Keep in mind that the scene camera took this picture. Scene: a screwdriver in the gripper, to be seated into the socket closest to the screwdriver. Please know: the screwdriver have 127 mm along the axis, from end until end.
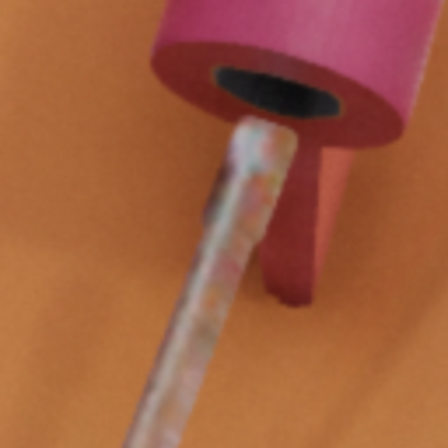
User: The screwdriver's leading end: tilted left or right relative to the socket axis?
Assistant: right

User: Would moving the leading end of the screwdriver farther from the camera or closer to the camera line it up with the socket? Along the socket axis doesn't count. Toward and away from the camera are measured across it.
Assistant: closer
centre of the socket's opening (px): (277, 95)
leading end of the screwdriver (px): (270, 124)
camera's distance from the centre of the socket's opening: 58.2 cm
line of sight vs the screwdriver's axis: 72°
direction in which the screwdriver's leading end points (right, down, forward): [0.33, -0.89, 0.33]
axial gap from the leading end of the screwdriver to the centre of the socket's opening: 1 mm
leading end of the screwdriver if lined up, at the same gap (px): (272, 111)
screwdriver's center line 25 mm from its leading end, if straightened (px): (187, 410)
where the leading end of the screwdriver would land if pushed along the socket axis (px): (274, 108)
